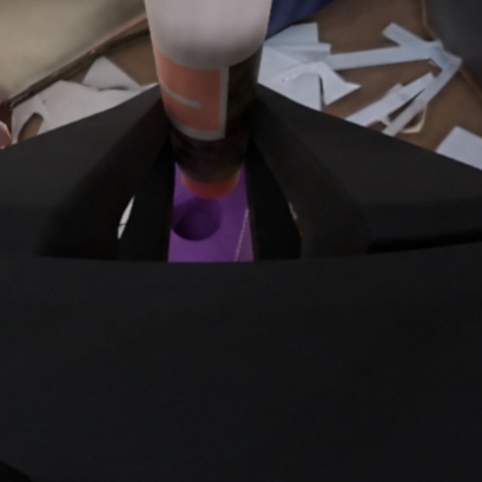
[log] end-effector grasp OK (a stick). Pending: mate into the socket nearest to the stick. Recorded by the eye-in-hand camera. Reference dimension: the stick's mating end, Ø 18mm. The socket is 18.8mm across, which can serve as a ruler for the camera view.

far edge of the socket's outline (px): [193, 189]
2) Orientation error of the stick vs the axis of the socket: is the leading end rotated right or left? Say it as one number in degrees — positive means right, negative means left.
0
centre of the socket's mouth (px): [194, 214]
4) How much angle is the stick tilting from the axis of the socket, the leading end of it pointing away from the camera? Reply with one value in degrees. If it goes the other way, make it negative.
+4
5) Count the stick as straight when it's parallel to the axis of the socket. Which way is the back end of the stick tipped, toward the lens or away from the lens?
Toward the lens
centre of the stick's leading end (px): [210, 172]
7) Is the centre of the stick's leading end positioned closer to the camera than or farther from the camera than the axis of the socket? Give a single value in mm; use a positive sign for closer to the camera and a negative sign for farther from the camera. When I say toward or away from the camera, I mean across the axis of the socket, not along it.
-1.8
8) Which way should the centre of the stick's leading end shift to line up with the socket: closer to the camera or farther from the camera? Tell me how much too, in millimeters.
1.8 mm closer
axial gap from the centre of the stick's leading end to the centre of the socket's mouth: 28.2 mm
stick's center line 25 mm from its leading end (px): [209, 131]
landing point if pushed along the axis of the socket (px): [211, 208]
